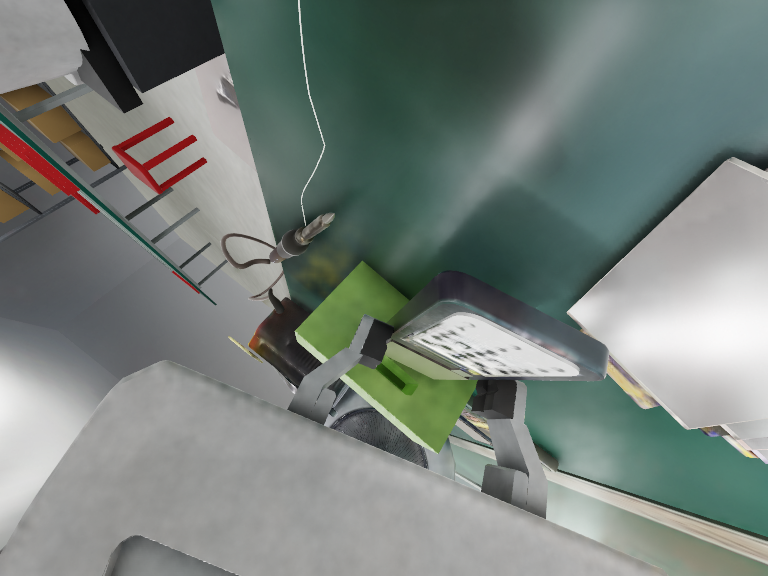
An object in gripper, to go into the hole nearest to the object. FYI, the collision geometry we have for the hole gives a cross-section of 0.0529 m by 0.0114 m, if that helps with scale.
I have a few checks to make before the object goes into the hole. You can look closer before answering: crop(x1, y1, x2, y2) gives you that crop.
crop(280, 150, 640, 510)
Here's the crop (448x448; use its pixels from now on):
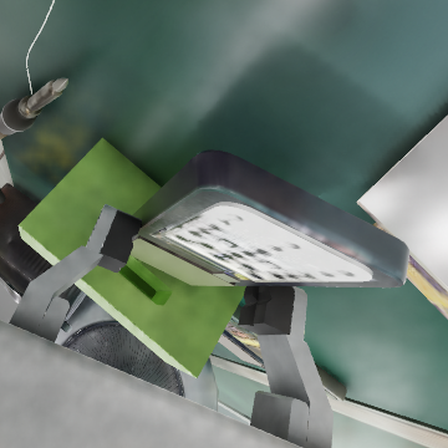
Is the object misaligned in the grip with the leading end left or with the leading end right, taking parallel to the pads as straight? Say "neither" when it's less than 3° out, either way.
neither
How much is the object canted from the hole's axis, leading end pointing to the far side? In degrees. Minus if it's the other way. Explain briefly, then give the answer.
If it were straight, the object would be seen about 19° from end-on
It's seen about 15° from end-on
Its tail end leans 19 - 15 = 4° to the near side, so its leading end points to the far side
=> 4
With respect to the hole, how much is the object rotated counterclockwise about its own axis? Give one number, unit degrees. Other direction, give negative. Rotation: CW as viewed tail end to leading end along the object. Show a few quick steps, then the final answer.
Across its leading end, its midline runs from [150, 266] to [156, 250]
Matched to the hole, that would run from [148, 265] to [158, 251]
So it's rolled about 14° counterclockwise
=> 14
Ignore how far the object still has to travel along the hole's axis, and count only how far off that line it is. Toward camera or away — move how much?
13.6 mm toward the camera.
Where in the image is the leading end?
[153, 258]
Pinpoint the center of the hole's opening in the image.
[130, 267]
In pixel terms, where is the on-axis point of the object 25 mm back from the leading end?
[166, 254]
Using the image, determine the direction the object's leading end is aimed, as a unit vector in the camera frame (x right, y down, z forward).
[-0.18, 0.30, 0.94]
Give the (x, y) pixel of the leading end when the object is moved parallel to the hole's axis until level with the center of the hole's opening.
[152, 258]
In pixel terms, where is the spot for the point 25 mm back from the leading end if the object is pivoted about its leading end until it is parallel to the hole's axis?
[169, 253]
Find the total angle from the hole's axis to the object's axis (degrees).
4
